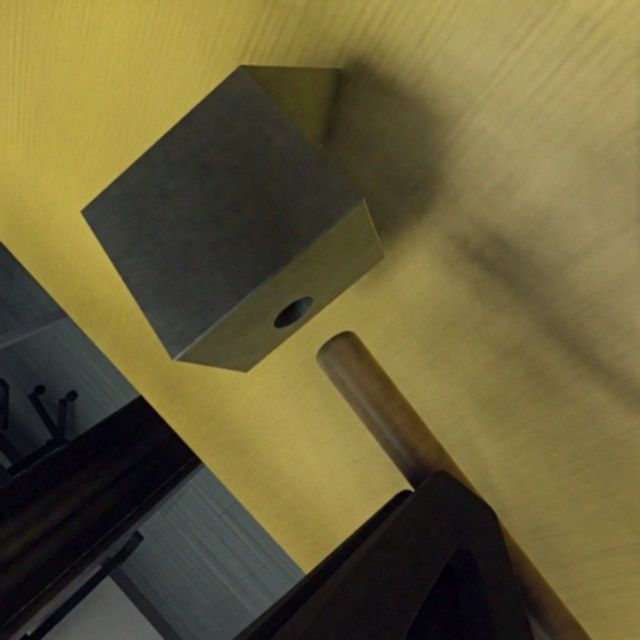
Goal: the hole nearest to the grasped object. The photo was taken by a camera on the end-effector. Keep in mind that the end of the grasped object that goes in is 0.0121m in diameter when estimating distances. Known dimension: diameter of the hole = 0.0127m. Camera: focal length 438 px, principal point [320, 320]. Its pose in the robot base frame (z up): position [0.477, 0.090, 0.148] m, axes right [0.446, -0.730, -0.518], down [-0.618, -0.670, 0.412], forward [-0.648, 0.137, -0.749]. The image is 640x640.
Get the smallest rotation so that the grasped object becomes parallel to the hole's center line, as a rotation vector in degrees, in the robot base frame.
[0, 0, 0]
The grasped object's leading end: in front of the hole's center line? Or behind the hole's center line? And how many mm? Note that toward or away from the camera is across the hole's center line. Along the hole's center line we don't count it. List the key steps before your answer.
Leading end at [331, 342], hole at [293, 312]
Gap along the axis ≈ 14.8 mm
Pushed straight in, it lands at [297, 298]
Its miss has a component of 9.0 px toward the viewer
Scale that way ≈ 1.39 px/mm
Offset = 9.0 / 1.39 = 6.5 mm
Answer: In front, 6.5 mm
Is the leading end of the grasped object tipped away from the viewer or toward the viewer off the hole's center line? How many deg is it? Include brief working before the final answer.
If it were straight, the grasped object would be seen about 75° from end-on
It's seen about 75° from end-on
Its back end leans 75 - 75 = 0°
Answer: 0 deg
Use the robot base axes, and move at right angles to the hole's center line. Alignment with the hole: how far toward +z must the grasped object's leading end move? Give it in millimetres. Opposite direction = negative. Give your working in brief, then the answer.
Move to the right ≈ -3.1 mm, along [0.71, -0.17, -0.68]
Move away from the viewer ≈ 6.5 mm, along [-0.70, -0.17, -0.69]
z: -3.1 × -0.68 + 6.5 × -0.69 = -2.4 mm
Answer: -2.4
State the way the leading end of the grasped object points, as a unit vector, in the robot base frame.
[0.00, 0.97, -0.24]
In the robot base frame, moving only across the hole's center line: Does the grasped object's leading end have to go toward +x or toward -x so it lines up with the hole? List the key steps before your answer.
Move to the right ≈ -3.1 mm, along [0.71, -0.17, -0.68]
Move away from the viewer ≈ 6.5 mm, along [-0.70, -0.17, -0.69]
x: -3.1 × 0.71 + 6.5 × -0.7 = -6.8 mm
Answer: -x
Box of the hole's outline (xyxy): [273, 296, 312, 328]
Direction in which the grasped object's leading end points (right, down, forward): [-0.59, -0.75, 0.31]
